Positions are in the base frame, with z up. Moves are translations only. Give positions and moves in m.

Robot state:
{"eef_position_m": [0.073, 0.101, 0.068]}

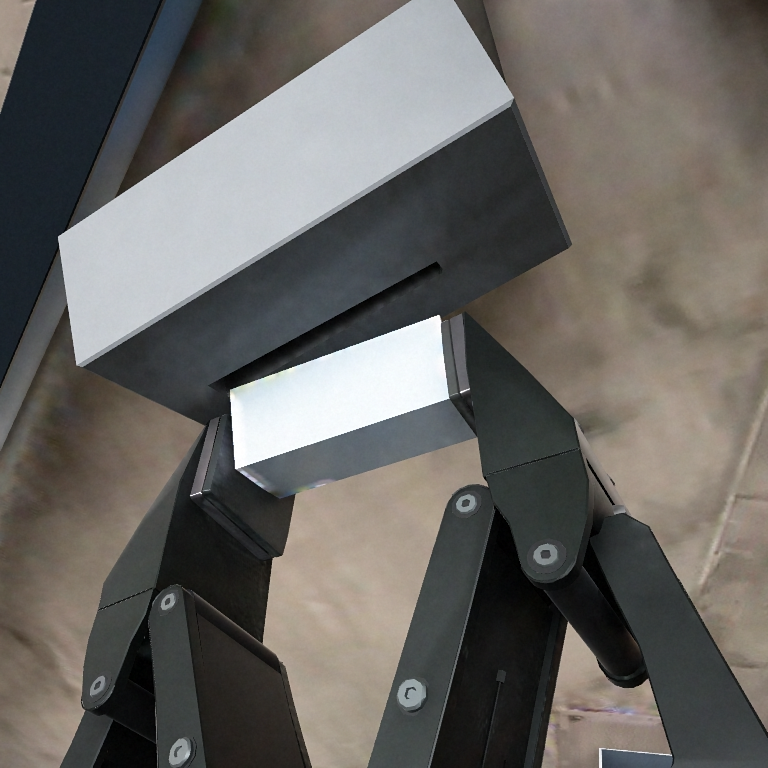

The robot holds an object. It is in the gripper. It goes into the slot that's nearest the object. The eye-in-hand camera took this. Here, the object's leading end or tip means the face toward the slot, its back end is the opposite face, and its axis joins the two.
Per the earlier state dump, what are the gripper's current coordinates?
[0.073, 0.101, 0.068]
